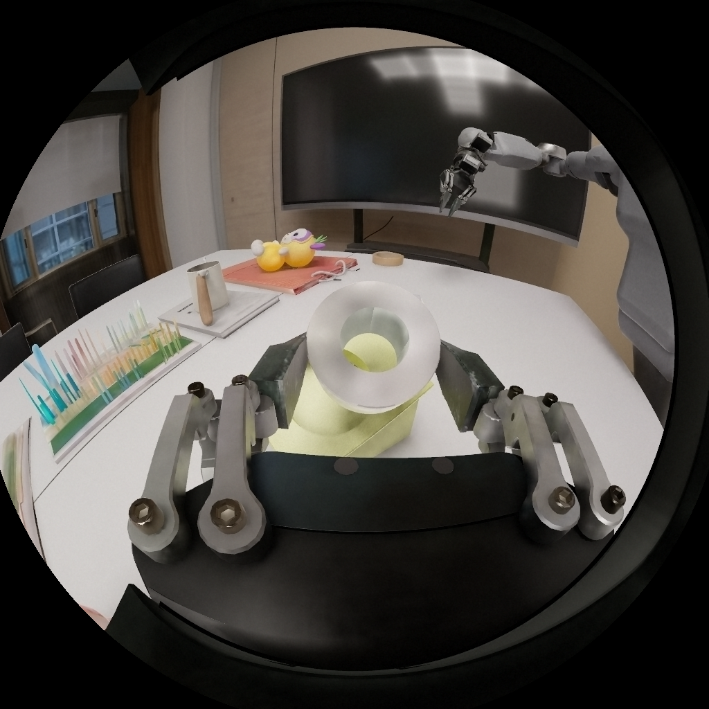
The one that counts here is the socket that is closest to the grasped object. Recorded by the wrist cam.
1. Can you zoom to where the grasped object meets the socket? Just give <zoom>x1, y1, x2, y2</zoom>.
<zoom>210, 190, 500, 480</zoom>
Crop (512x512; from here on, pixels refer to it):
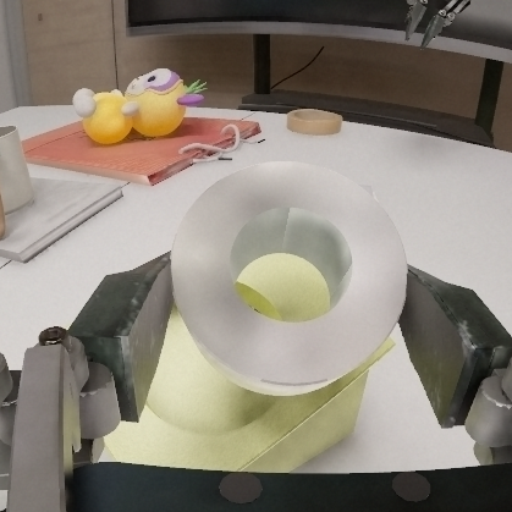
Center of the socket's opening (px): (208, 351)
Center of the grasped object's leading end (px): (281, 298)
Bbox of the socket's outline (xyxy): [128, 277, 290, 433]
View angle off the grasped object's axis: 17 deg
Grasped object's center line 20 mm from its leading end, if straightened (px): (287, 271)
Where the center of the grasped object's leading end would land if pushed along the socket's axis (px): (273, 331)
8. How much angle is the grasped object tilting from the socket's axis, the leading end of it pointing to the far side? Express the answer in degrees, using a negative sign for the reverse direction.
6
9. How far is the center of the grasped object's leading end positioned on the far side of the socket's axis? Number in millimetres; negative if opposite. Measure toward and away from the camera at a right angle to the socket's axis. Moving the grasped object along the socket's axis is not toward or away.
8.9
